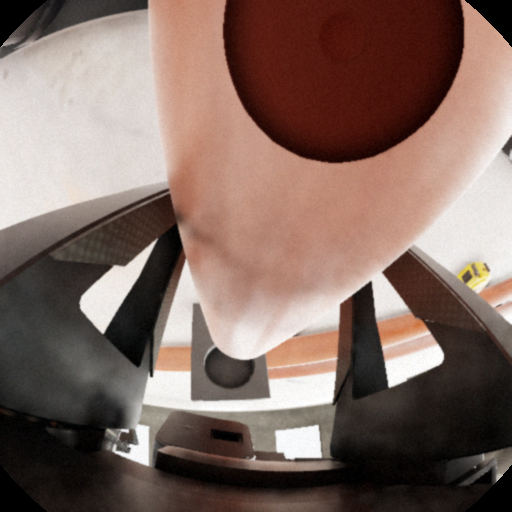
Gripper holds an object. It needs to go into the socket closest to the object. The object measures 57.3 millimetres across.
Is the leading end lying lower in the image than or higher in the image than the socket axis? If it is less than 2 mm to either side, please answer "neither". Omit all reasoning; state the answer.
Higher
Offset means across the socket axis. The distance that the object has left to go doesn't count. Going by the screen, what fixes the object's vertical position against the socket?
Bring it lower
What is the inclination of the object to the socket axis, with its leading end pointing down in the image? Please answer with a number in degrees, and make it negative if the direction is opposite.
-10
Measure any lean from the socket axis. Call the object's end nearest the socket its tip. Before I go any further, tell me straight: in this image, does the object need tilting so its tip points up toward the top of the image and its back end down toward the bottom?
No
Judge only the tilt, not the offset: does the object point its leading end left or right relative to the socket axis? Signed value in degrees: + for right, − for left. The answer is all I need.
2
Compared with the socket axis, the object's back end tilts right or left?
Left
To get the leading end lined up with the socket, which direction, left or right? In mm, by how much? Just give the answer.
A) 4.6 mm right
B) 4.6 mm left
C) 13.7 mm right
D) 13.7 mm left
B
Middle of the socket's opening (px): (229, 363)
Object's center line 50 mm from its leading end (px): (250, 308)
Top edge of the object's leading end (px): (245, 293)
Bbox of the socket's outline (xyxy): [203, 340, 254, 388]
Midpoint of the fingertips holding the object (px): (278, 214)
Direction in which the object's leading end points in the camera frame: [-0.13, 0.50, 0.86]
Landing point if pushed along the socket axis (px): (233, 355)
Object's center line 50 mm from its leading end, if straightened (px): (253, 295)
